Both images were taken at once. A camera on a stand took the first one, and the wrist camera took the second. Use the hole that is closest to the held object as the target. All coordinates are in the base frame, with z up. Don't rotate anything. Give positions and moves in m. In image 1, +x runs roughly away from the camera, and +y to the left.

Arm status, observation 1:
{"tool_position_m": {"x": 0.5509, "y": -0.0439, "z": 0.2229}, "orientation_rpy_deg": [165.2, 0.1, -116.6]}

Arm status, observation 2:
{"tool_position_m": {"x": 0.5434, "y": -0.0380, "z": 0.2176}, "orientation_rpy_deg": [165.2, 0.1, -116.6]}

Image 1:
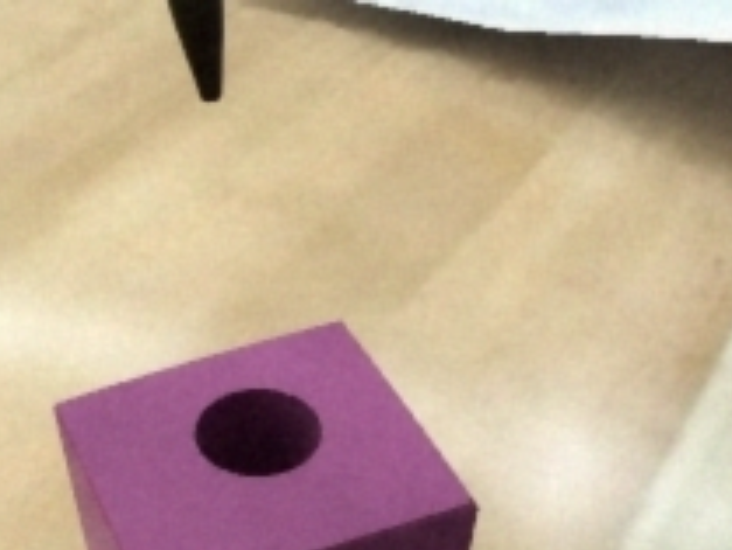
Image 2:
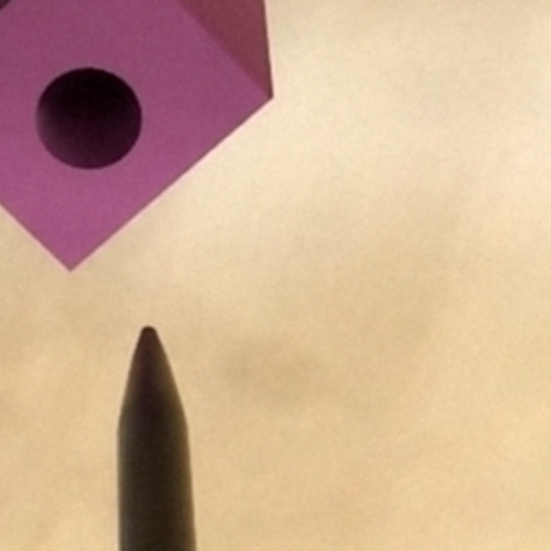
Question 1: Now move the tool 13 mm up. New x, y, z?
{"x": 0.5434, "y": -0.0380, "z": 0.2306}

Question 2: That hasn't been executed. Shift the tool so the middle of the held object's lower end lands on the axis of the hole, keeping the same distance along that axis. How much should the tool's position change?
{"x": -0.0105, "y": -0.0024, "z": 0.0000}
